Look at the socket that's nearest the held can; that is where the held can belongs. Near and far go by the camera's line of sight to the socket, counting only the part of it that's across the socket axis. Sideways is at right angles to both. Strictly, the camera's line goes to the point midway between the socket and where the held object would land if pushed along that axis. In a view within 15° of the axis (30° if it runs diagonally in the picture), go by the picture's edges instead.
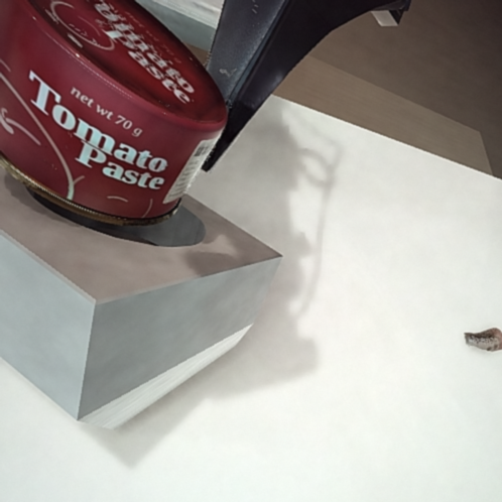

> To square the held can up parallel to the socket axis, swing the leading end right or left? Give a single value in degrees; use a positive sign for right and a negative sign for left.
+10
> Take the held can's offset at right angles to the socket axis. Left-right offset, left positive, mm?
11.0 mm
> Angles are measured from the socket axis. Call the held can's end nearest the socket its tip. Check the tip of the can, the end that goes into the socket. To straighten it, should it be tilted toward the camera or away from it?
Toward the camera
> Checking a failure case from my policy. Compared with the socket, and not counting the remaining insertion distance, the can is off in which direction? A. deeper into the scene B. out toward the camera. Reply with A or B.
B
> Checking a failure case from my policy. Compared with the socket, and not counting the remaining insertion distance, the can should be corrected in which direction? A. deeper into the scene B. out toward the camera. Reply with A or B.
A
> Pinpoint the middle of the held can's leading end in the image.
(94, 158)
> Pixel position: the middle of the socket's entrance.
(127, 206)
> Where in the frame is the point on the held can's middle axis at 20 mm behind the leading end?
(115, 105)
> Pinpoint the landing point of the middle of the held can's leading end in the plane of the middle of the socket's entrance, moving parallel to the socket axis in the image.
(89, 199)
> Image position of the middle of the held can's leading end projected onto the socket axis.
(133, 168)
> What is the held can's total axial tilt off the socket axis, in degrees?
23°
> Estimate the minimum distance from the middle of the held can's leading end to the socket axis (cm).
1.15 cm
